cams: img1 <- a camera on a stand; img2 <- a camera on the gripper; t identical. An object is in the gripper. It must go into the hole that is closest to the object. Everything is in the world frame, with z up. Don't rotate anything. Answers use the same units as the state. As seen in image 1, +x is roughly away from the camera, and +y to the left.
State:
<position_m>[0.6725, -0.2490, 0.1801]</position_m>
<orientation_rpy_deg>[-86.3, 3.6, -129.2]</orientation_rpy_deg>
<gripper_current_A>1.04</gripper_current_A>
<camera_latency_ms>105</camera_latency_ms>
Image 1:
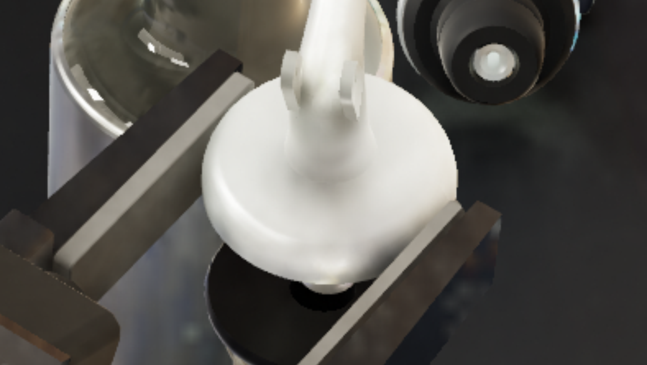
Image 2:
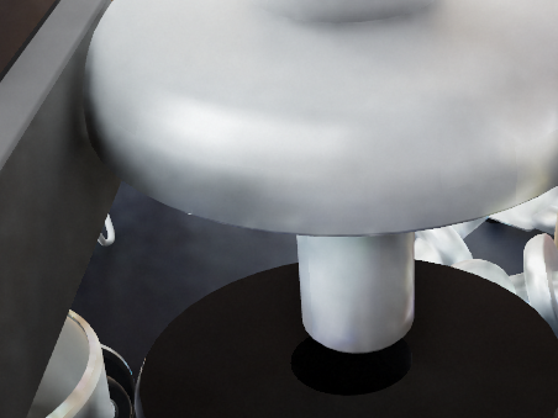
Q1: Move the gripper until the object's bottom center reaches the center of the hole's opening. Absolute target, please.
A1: [0.6728, -0.2484, 0.1768]
